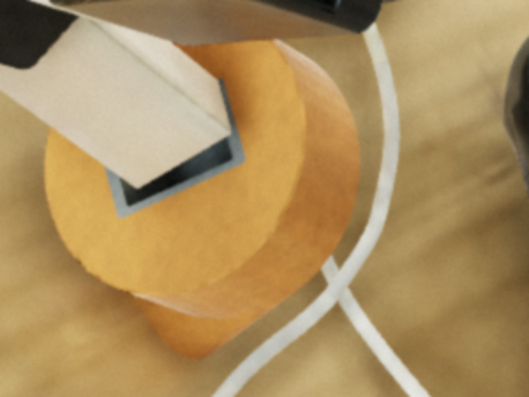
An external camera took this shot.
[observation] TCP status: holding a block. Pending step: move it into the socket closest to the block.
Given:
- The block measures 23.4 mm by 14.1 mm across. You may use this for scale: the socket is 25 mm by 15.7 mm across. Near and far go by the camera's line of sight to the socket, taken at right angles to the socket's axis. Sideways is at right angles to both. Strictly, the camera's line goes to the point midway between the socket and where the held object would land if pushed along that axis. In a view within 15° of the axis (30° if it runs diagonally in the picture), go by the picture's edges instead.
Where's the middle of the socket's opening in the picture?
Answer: (170, 148)

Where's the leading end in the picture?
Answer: (178, 135)

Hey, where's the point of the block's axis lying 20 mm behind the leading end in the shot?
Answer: (119, 90)

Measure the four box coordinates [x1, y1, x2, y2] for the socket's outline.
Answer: [109, 89, 233, 207]

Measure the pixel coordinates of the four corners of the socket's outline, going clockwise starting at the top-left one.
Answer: (109, 137), (213, 89), (233, 159), (127, 207)

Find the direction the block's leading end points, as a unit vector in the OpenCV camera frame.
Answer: [0.53, 0.41, 0.75]

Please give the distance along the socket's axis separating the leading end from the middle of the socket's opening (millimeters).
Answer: 5.8

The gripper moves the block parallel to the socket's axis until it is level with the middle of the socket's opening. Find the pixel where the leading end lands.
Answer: (191, 142)

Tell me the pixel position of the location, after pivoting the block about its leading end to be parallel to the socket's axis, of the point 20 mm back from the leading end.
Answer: (128, 110)

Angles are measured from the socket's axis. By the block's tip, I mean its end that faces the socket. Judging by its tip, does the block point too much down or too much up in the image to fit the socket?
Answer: down

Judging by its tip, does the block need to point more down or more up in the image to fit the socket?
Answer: up

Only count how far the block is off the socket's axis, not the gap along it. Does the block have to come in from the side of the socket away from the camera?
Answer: No

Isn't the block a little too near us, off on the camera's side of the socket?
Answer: Yes

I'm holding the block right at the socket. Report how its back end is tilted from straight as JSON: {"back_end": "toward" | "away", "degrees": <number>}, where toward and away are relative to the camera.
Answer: {"back_end": "away", "degrees": 11.9}

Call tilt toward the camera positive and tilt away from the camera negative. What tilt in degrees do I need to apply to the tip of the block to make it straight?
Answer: -11.9°

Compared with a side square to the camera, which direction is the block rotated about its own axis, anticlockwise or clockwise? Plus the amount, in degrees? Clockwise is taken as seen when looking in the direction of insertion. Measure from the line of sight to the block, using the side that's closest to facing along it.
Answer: 29.3° clockwise

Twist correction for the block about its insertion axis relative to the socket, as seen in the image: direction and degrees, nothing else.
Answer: clockwise 5.3°

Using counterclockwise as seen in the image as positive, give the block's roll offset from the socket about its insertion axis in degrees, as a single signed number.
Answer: 5.3
